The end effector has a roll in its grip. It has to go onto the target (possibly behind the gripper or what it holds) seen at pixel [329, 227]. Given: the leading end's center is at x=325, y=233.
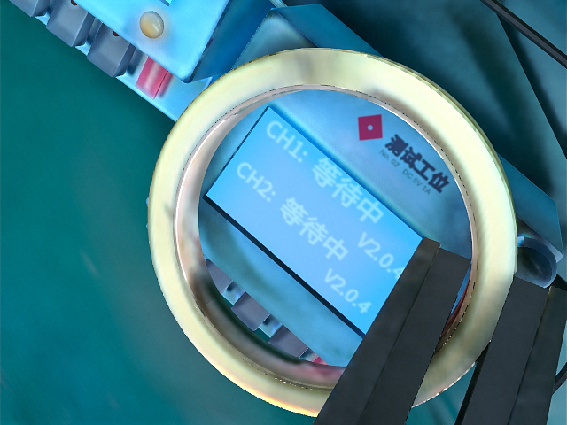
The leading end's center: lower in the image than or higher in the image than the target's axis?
Higher
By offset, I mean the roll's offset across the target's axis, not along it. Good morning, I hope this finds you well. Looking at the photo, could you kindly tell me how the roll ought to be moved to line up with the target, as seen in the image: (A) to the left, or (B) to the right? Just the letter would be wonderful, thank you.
A
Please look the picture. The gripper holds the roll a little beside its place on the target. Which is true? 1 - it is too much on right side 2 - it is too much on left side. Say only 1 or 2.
1
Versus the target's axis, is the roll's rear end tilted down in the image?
No
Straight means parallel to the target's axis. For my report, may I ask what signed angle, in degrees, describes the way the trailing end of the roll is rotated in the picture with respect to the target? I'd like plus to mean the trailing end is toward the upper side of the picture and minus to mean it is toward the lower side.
+7°
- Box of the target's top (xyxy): [142, 6, 566, 411]
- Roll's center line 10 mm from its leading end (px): x=314, y=244
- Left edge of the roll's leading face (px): x=168, y=212
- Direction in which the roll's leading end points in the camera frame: [0.34, -0.22, 0.91]
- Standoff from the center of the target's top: 14.3 mm
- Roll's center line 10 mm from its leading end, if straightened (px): x=314, y=248
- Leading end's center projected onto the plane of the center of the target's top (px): x=339, y=215
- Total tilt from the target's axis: 7°
